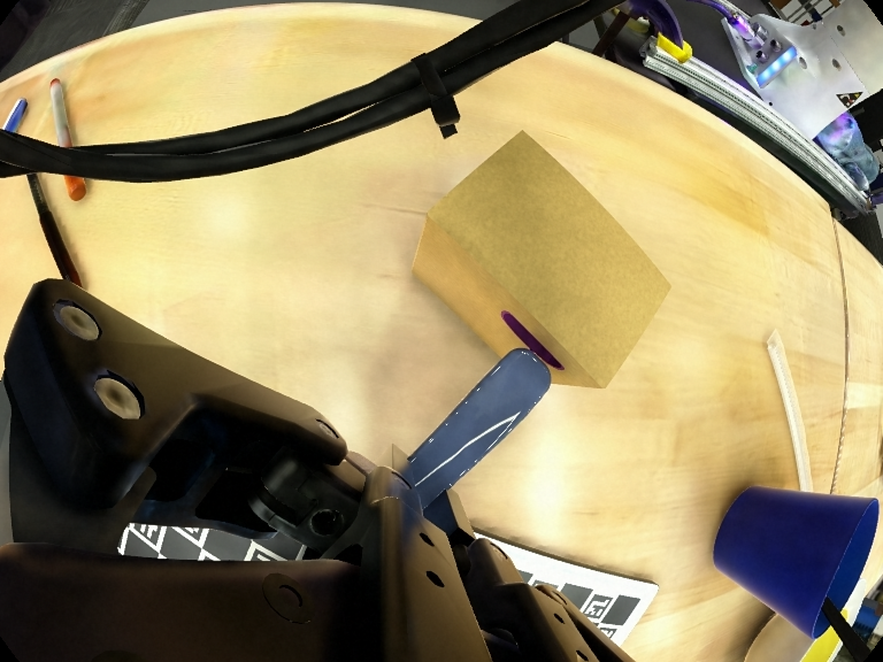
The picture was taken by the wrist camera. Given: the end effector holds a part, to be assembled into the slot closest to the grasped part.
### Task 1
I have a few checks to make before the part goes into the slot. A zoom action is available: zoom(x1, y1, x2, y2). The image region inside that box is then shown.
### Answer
zoom(410, 240, 670, 500)
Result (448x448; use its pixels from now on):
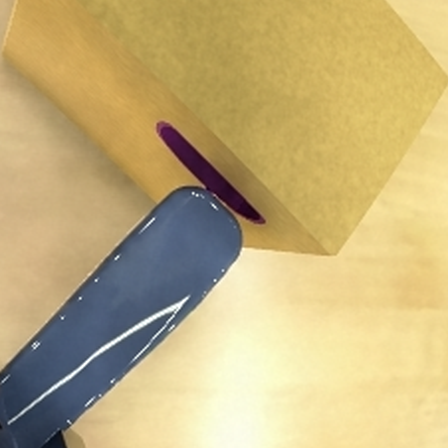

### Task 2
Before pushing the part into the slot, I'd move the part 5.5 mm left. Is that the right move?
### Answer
Not yet. Swing the part's back end 3° right and 10° closer to the camera, pivoting on its leading end. Then make that move, and guide it straight in.

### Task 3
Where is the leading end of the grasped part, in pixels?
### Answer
(222, 203)

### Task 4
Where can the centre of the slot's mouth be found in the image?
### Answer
(206, 175)

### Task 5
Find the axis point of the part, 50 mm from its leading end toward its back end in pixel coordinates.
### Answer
(29, 401)

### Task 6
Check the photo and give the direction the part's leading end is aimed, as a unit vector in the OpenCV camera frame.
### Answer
[0.68, -0.73, -0.02]

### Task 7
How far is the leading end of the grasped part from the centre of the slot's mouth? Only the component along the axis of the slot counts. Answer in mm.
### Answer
2.3 mm

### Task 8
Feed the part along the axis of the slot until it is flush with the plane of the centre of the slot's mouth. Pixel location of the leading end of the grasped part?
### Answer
(230, 194)

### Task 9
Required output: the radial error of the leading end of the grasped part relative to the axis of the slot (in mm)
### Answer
5.5 mm
